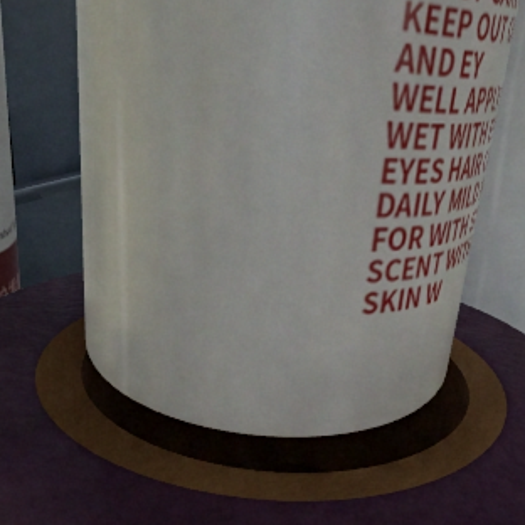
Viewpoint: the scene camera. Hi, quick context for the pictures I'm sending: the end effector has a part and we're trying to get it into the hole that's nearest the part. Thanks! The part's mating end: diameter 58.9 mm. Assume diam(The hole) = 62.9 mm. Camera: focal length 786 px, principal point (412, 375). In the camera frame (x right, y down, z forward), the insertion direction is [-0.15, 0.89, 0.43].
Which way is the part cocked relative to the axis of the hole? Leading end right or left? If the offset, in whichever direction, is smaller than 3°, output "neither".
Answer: neither

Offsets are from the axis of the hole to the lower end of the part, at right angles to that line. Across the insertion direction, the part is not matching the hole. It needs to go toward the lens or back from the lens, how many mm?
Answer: Toward the lens, 3 mm.

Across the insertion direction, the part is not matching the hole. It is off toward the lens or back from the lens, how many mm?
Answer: Back from the lens, 3 mm.

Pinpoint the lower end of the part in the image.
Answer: (273, 350)

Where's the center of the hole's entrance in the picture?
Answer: (284, 367)

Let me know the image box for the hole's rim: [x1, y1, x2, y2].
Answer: [81, 297, 468, 472]

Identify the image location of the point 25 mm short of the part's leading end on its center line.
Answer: (286, 206)

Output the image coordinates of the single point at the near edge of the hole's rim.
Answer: (277, 472)

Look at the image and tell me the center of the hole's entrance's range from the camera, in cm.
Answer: 13.3 cm

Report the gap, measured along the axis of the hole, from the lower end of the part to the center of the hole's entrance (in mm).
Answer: 1

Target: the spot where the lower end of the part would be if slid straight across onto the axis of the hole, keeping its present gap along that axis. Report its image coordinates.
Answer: (285, 359)

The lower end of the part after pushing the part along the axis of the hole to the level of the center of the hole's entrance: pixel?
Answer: (273, 358)

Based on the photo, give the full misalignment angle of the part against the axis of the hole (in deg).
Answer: 1
